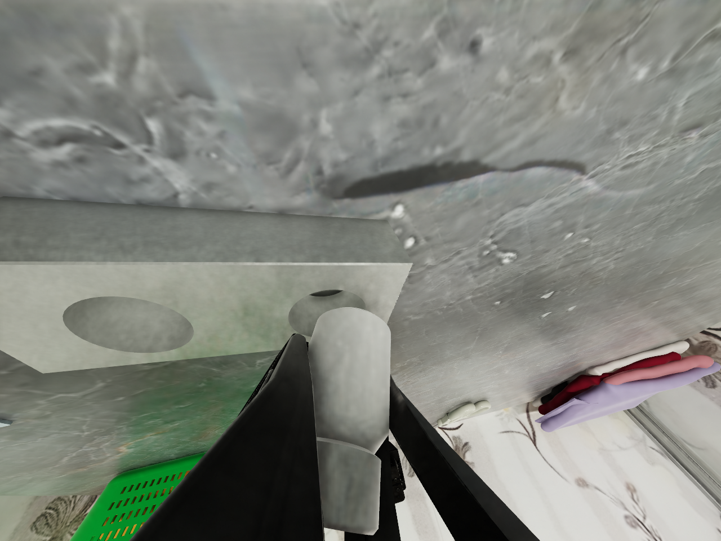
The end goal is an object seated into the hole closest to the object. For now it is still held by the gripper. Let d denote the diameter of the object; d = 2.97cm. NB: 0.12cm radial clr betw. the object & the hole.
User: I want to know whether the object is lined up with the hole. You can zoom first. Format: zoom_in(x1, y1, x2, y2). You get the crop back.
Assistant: zoom_in(200, 161, 580, 541)
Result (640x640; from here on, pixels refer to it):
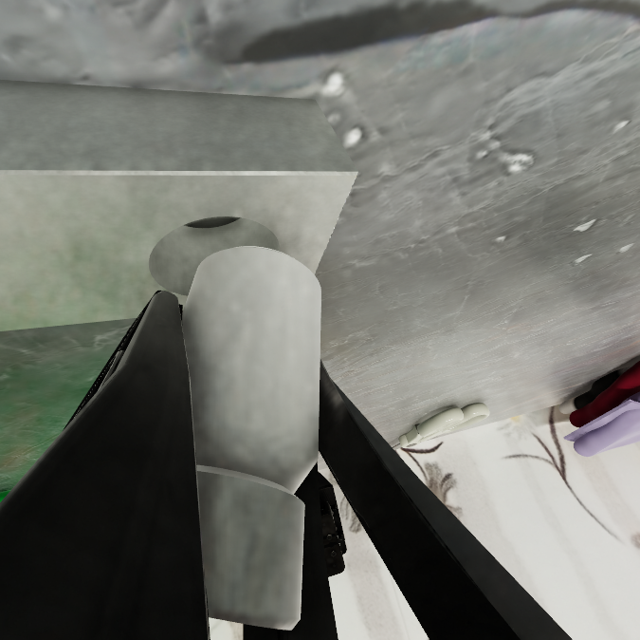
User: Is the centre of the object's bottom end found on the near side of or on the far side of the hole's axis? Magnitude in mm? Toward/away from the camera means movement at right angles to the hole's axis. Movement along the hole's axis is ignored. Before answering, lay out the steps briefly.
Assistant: Leading end at [258, 281], hole at [217, 261]
Gap along the axis ≈ 6.9 mm
Pushed straight in, it lands at [253, 257]
Its miss has a component of 3.2 px to the far side
Scale that way ≈ 2.38 px/mm
Offset = 3.2 / 2.38 = 1.3 mm
Answer: Far side, 1.3 mm
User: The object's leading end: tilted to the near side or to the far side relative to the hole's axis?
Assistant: Far side
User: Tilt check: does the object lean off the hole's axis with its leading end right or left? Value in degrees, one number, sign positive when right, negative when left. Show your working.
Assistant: Leading end at [258, 281]
30 mm back along its center line: [233, 426]
If it were straight, that would be at [288, 425]
The difference has a component of 55.0 px left
At about 5.7 px/mm, that's 55.0 / 5.7 = 9.6 mm
Its rear end leans asin(9.6 / 30) = 19° that way, so its leading end points right
Answer: +19
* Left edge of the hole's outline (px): [150, 273]
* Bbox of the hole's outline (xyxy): [149, 216, 279, 297]
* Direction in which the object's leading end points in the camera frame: [0.13, -0.64, 0.75]
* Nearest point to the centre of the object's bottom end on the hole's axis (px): [219, 285]
